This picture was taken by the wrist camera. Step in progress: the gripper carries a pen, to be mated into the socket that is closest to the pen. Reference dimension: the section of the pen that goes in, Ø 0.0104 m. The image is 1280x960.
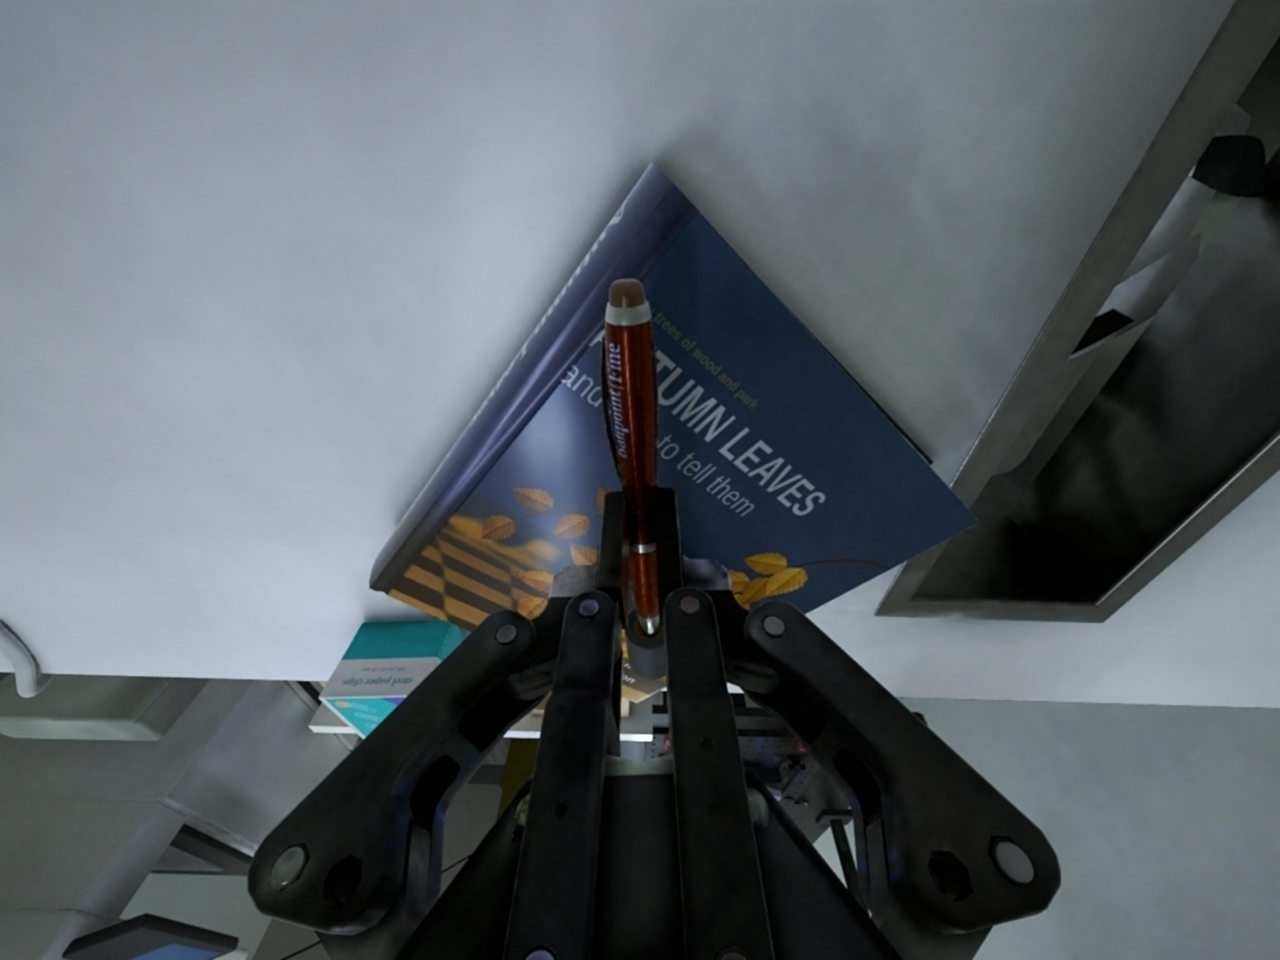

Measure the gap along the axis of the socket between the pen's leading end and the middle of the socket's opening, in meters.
0.0029 m
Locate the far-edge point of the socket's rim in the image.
(648, 613)
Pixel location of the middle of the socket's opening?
(649, 625)
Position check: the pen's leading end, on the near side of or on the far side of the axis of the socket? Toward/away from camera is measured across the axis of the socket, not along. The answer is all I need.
Near side
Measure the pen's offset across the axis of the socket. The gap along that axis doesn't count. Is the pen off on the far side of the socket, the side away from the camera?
No
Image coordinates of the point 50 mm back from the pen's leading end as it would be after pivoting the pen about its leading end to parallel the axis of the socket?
(643, 545)
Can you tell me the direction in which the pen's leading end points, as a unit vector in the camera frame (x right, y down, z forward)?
[0.06, 0.79, 0.61]
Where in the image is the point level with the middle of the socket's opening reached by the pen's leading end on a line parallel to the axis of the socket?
(650, 634)
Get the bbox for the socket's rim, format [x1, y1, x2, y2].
[635, 613, 663, 637]
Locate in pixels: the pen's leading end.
(650, 630)
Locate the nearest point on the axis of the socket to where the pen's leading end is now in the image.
(649, 621)
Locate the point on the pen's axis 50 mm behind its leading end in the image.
(643, 546)
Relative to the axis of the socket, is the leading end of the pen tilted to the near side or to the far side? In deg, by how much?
0°
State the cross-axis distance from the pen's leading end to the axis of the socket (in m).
0.0041 m
